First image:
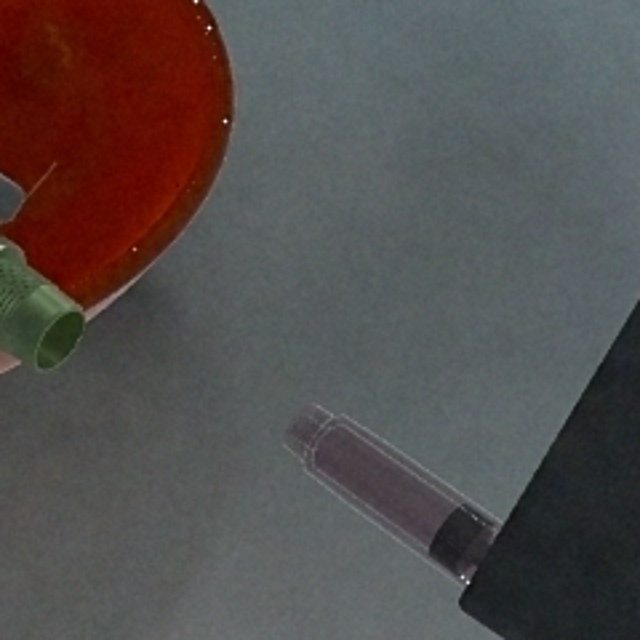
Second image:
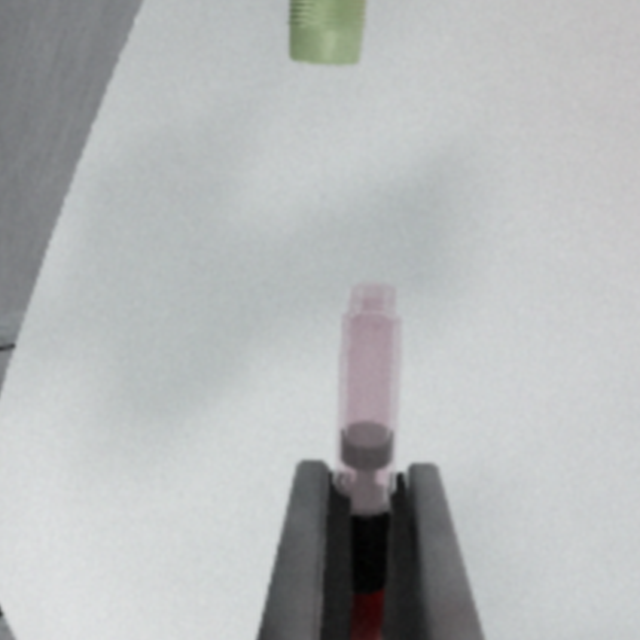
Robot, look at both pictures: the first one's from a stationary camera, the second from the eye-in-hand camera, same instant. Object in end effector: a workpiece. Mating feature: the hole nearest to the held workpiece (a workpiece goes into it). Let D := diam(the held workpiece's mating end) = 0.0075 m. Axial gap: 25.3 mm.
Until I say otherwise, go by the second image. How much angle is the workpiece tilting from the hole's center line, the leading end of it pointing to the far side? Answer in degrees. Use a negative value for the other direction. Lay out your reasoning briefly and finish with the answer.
Leading end at [373, 290]
50 mm back along its center line: [360, 608]
If it were straight, that would be at [353, 611]
The difference has a component of 3.0 px to the far side
At about 4.62 px/mm, that's 3.0 / 4.62 = 0.6 mm
Its rear end leans asin(0.6 / 50) = 1° that way, so its leading end points to the near side
Answer: -1
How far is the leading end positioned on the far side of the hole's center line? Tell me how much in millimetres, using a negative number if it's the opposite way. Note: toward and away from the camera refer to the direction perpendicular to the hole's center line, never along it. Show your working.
The second image: leading end at [373, 290], hole at [324, 61]
The first image: leading end at [299, 425], hole at [60, 340]
Let g be the gap along the axis, d the offset away from the second image's camera, and s the offset to the right in the second image
s ≈ 7.0 mm
In the second image it looks 25.9 mm out along the axis: 0.99 g - 0.11 d = 25.9
In the first image it looks -7.2 mm across the axis (down is positive): 0.99 d - 0.13 s = -7.2
Solving: g = 25.5 mm, d = -6.4 mm
Answer: -6.4
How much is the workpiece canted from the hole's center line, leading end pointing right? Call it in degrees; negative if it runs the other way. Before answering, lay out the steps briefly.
Leading end at [373, 290]
50 mm back along its center line: [360, 608]
If it were straight, that would be at [353, 611]
The difference has a component of 7.2 px right
At about 7.23 px/mm, that's 7.2 / 7.23 = 1.0 mm
Its rear end leans asin(1.0 / 50) = 1° that way, so its leading end points left
Answer: -1
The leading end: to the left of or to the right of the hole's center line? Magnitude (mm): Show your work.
Leading end at [373, 290], hole at [324, 61]
Gap along the axis ≈ 25.3 mm
Pushed straight in, it lands at [386, 71]
Its miss has a component of 62.7 px right
Scale that way ≈ 8.92 px/mm
Offset = 62.7 / 8.92 = 7.0 mm
Answer: 7.0 mm right
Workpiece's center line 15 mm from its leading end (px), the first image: [412, 504]
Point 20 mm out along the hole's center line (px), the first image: [201, 440]
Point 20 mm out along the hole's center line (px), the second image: [316, 226]
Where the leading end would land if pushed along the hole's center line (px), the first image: [120, 301]
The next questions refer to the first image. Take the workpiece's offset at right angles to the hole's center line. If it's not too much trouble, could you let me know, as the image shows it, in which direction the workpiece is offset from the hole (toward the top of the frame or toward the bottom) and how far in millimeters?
Toward the top of the frame, 7.1 mm
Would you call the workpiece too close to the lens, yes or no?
No
